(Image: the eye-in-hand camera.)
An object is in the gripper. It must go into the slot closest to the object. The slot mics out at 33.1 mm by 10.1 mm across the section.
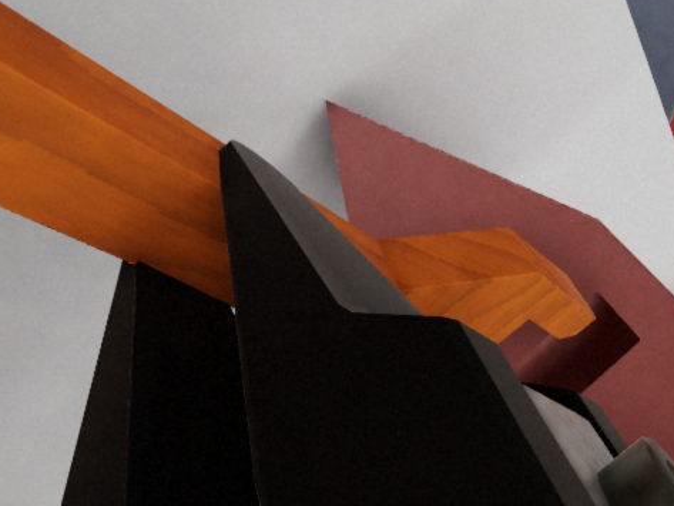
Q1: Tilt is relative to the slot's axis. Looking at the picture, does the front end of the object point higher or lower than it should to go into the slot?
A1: lower
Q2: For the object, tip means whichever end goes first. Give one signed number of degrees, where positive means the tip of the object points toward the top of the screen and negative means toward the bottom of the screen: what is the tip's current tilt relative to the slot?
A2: -3
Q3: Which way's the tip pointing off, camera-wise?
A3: Toward the camera.
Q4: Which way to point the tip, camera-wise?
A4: Away from the camera.
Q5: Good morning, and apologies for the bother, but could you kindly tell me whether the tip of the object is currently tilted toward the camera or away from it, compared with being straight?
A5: Toward
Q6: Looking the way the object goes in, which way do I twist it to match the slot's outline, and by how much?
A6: Counterclockwise, 5°
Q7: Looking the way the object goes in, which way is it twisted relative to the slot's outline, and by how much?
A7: Clockwise, 5°
